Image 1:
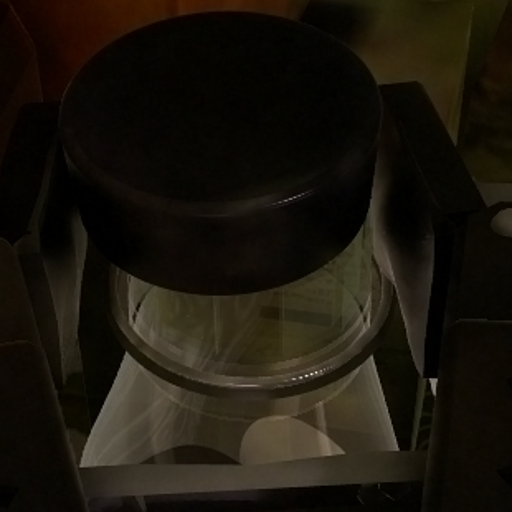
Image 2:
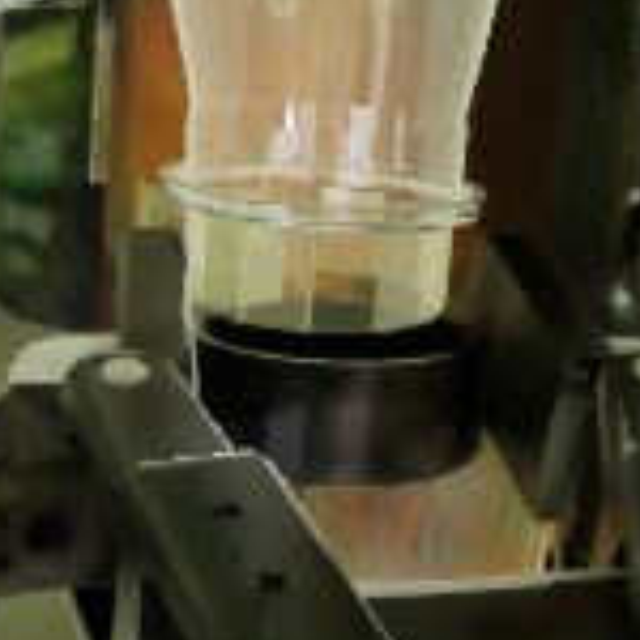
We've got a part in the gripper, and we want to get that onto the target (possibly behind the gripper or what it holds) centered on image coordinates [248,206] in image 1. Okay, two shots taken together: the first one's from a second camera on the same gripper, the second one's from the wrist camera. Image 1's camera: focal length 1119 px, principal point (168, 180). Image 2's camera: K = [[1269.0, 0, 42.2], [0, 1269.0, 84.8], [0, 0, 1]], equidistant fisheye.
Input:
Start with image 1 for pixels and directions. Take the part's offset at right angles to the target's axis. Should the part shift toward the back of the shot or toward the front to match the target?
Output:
Toward the back

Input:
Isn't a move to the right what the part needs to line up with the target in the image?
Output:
Yes

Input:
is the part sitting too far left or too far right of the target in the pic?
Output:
too far left

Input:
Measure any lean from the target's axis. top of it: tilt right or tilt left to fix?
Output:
right

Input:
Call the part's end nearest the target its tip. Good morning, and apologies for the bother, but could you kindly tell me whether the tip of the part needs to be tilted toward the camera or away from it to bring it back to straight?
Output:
Toward
